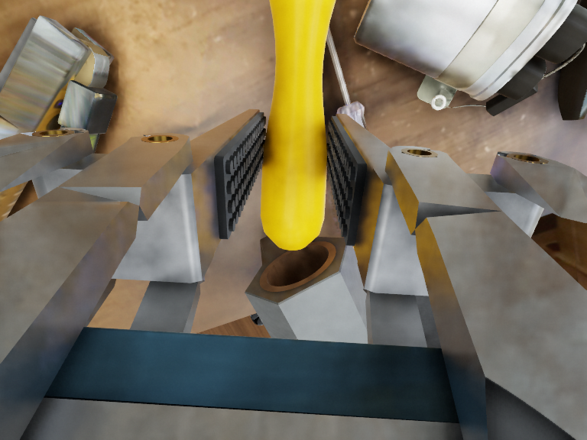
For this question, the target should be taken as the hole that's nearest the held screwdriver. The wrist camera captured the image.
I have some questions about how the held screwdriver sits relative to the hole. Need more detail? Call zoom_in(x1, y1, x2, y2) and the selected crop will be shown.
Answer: zoom_in(60, 0, 410, 350)
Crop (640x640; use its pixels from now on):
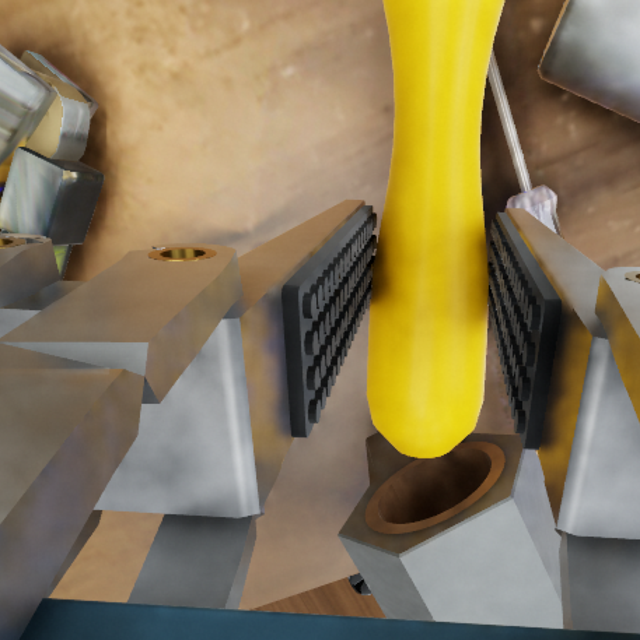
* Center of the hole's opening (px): [433, 483]
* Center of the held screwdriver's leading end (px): [423, 445]
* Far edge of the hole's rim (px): [422, 461]
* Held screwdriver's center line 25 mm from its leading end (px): [426, 350]
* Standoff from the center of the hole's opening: 11 mm
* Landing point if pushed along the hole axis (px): [440, 480]
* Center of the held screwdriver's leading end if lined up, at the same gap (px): [416, 449]
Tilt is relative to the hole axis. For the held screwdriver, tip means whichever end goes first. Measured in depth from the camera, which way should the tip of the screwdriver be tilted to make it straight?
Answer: Toward the camera
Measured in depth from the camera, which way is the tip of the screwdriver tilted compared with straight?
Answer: Away from the camera
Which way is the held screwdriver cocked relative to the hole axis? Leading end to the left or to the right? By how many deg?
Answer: Left, 26 degrees
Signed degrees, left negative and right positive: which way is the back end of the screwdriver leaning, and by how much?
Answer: +26°
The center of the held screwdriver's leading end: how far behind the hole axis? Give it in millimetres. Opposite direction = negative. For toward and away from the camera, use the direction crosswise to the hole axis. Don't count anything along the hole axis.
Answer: 0
